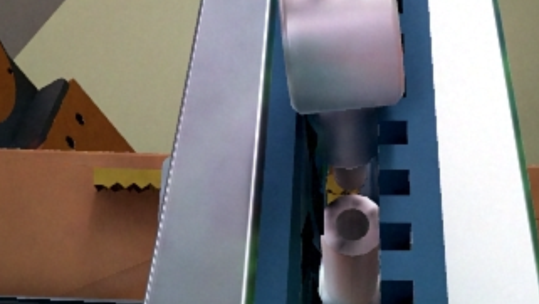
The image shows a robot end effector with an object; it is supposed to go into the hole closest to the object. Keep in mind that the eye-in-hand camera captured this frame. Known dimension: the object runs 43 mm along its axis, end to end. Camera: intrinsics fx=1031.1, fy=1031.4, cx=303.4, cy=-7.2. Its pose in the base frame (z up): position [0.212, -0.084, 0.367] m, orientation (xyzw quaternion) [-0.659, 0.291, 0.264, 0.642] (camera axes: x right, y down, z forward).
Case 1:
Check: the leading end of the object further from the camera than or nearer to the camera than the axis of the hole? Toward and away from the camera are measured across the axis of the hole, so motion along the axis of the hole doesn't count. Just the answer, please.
Further

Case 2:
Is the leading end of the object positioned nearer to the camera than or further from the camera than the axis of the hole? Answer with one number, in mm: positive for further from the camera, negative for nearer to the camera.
3.9

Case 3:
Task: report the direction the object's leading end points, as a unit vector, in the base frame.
[-0.23, 0.90, -0.36]

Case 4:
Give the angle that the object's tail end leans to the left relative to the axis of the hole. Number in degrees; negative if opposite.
3

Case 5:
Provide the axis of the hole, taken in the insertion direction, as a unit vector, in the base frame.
[-0.37, 0.84, -0.39]

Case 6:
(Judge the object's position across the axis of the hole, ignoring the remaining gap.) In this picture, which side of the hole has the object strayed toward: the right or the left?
It has strayed toward the left.

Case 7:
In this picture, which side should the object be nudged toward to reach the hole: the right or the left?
It should be nudged toward the right.

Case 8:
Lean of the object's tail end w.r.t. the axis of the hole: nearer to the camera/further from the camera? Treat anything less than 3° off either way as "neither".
Nearer

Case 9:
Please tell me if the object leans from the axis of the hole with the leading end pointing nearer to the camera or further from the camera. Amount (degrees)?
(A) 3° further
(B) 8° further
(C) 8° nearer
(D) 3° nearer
B

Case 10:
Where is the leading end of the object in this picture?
(350, 175)

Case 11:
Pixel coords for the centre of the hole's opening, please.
(352, 225)

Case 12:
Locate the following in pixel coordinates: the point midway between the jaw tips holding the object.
(351, 57)

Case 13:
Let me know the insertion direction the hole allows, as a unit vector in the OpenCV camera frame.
[-0.02, 0.53, 0.85]

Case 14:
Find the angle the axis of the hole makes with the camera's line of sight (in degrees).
20°

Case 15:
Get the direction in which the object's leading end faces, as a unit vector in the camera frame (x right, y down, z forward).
[0.06, 0.41, 0.91]

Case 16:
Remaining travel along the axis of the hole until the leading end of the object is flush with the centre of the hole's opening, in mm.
3.0 mm

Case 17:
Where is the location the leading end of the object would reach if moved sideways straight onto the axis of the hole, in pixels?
(353, 214)

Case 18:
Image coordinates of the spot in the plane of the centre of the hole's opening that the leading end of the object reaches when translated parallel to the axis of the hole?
(348, 186)

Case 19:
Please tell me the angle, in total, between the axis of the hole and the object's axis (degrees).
9°
